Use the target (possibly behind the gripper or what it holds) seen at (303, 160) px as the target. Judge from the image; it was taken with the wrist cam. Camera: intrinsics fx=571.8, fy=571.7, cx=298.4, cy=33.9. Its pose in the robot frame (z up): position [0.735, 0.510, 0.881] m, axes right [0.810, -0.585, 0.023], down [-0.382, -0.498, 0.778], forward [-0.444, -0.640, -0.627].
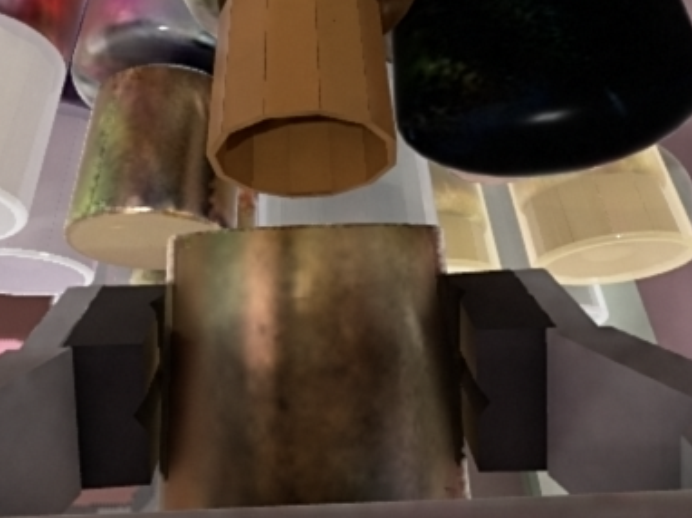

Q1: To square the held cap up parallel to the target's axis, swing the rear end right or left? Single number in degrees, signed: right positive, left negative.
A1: 0

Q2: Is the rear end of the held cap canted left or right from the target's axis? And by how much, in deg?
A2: 0°

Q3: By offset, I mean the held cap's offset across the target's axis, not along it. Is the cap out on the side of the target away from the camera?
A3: No

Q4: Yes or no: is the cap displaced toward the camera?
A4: Yes

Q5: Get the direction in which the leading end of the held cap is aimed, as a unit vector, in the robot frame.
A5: [0.16, 0.24, -0.96]

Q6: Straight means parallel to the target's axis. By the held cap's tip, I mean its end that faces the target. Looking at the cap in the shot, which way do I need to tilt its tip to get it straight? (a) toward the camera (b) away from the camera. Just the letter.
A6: b

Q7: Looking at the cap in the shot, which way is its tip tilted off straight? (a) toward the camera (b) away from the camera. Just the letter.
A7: a

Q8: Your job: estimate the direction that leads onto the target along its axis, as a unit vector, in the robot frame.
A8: [0.00, 0.00, -1.00]

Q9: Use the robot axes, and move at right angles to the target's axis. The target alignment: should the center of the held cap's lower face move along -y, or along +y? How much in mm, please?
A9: -y, 7.3 mm

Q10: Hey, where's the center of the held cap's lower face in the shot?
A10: (305, 233)

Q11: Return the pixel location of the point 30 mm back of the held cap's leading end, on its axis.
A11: (314, 478)

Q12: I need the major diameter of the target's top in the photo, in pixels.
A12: 191 px

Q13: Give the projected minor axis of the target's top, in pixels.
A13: 88 px

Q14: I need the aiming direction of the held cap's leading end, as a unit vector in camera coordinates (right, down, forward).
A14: [-0.03, -0.93, 0.38]

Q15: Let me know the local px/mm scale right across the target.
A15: 5.6

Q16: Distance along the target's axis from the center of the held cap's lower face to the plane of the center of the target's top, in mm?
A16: 16.2 mm

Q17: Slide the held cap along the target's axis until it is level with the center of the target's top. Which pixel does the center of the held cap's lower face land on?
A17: (302, 136)
